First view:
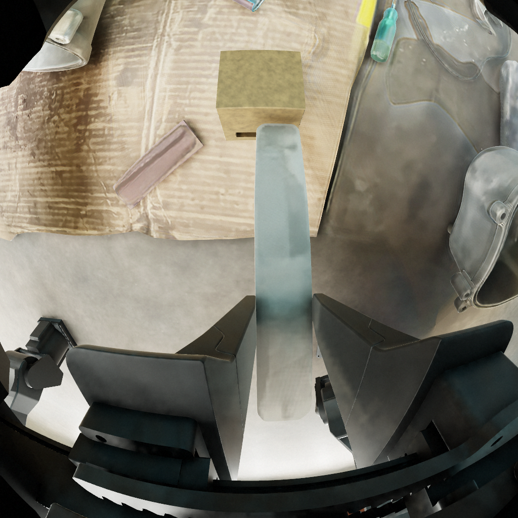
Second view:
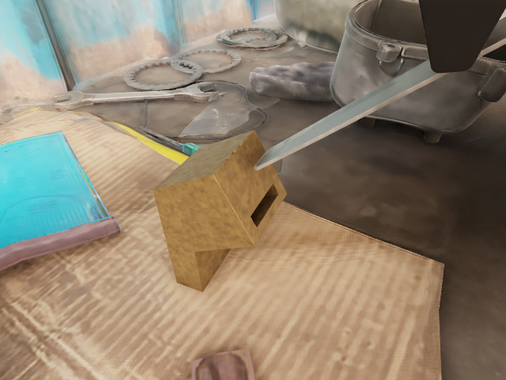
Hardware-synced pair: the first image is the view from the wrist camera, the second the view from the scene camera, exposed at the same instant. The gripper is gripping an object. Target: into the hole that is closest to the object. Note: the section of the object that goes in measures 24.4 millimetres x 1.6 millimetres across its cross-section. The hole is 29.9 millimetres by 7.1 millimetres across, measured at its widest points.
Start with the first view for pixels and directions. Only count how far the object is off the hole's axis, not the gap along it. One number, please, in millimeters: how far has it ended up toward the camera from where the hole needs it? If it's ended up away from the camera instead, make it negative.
+19.9 mm
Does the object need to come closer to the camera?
No.
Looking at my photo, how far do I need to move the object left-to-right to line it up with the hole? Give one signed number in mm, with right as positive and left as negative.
-10.7 mm
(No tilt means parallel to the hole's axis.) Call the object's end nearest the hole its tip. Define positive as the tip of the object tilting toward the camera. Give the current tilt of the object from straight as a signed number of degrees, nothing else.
-11
